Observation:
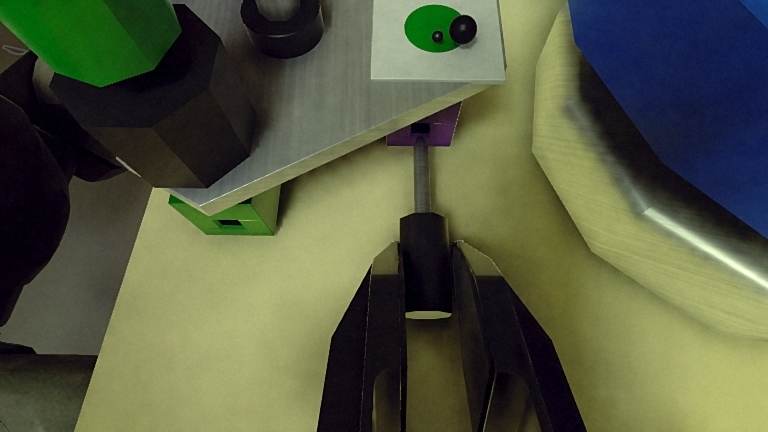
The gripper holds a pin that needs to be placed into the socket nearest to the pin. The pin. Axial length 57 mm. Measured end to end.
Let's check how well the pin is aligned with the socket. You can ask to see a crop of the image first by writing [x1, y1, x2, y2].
[360, 110, 480, 230]
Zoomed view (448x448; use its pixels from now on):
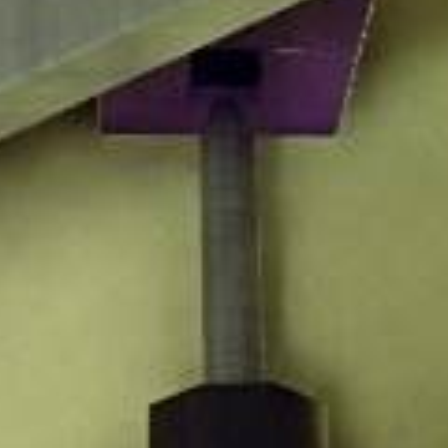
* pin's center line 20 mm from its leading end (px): (231, 309)
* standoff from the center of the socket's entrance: 1.6 mm
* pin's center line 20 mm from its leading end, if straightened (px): (228, 309)
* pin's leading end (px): (225, 101)
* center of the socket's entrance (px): (226, 73)
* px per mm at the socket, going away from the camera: 6.6
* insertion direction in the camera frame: [0.02, -0.93, 0.38]

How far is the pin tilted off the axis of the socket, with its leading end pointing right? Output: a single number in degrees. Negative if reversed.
-1
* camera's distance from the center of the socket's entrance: 13.6 cm
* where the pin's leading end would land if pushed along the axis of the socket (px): (225, 86)

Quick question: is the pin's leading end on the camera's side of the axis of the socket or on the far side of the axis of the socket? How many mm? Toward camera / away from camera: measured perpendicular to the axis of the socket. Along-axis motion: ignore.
2.0 mm to the far side

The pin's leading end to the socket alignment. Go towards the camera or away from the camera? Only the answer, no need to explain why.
towards
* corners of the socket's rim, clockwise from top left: (191, 52), (264, 52), (259, 94), (189, 93)
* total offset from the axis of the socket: 2.0 mm
